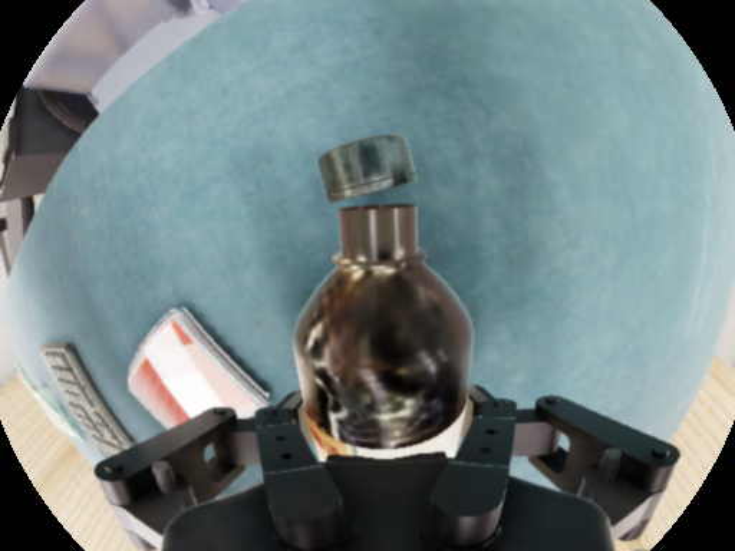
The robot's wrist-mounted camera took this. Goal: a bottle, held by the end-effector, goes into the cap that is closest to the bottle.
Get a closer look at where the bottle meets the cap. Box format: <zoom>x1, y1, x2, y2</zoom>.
<zoom>210, 140, 530, 460</zoom>
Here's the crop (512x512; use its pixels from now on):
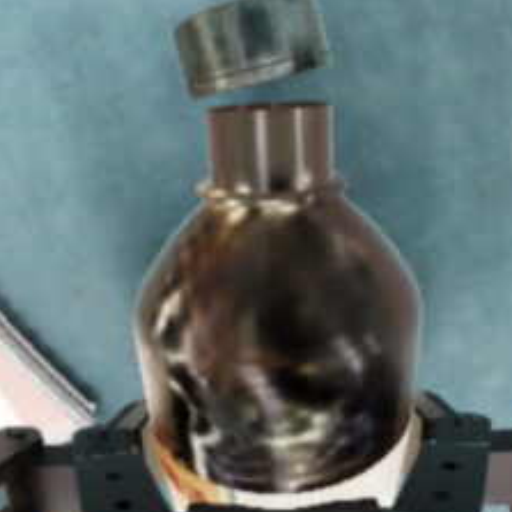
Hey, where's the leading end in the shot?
x=268, y=105
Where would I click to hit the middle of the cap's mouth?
x=260, y=82
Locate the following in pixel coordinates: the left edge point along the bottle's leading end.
x=205, y=109
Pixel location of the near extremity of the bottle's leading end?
x=269, y=109
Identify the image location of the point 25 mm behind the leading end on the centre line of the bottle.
x=274, y=225
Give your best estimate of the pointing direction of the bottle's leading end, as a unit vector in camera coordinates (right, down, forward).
[-0.06, -0.95, -0.30]
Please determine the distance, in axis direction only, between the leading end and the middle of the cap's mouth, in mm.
4.8
